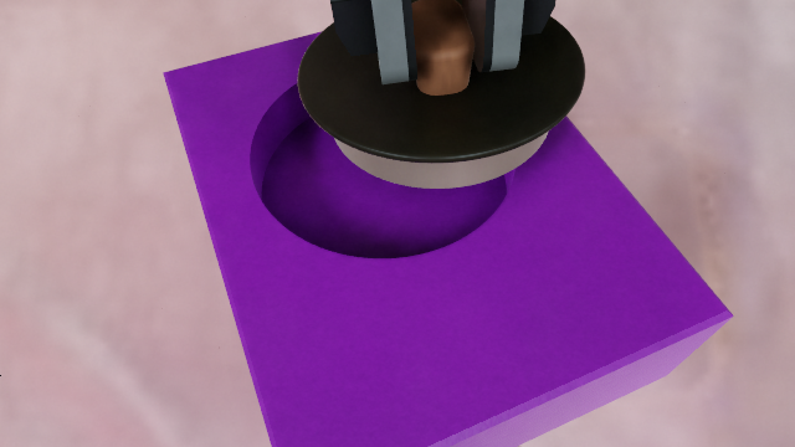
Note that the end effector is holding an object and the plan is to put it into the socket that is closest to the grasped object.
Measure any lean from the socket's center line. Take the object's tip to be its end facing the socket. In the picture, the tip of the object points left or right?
right
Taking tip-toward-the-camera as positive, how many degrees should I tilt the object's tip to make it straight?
-6 degrees
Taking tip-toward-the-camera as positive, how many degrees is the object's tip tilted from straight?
6 degrees
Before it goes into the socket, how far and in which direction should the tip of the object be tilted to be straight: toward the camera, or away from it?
6° away from the camera
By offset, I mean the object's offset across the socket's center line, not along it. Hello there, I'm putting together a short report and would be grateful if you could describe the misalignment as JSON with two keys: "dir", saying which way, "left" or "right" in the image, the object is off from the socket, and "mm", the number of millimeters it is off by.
{"dir": "right", "mm": 13}
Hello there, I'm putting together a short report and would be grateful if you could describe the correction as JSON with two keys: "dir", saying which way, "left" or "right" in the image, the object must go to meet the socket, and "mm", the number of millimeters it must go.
{"dir": "left", "mm": 13}
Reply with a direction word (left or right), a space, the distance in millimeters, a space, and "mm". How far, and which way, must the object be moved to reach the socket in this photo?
left 13 mm
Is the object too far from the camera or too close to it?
Too far from the camera, by 6 mm.
